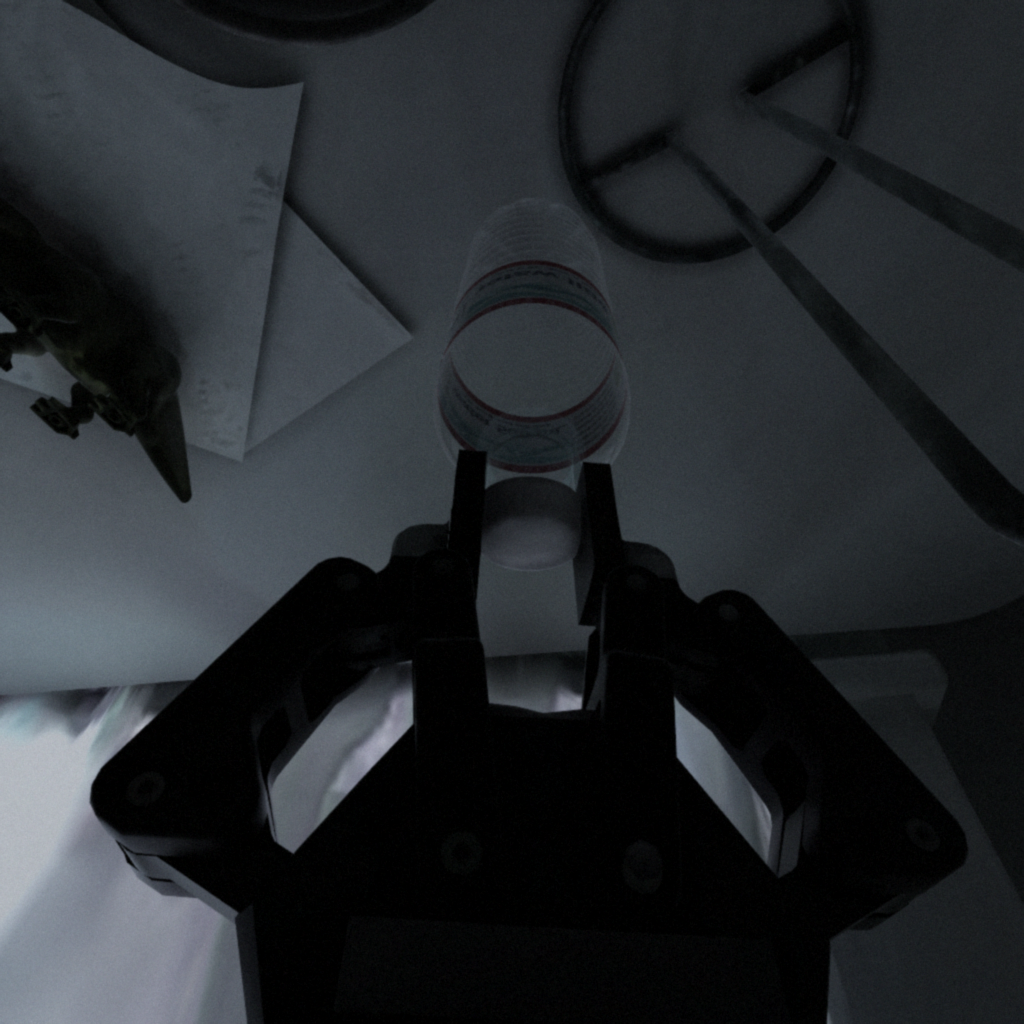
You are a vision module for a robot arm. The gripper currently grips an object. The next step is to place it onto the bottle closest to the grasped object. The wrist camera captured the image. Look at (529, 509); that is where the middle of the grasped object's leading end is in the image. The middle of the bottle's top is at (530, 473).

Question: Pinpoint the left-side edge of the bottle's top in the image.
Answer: (478, 473)

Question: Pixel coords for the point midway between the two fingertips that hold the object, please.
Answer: (529, 483)

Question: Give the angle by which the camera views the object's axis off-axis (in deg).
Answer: 55°

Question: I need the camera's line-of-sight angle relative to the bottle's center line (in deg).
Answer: 35°

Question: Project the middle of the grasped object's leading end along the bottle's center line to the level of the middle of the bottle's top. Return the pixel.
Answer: (529, 474)

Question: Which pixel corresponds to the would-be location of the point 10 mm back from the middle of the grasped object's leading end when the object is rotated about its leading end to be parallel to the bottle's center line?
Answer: (529, 534)

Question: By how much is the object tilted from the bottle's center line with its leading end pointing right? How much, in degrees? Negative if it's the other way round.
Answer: 1

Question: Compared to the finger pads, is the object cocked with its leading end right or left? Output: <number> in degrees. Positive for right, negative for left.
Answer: 0

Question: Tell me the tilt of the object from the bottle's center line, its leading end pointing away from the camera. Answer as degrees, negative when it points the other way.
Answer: -17

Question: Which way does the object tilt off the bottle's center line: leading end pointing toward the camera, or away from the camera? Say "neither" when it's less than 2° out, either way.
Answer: Toward
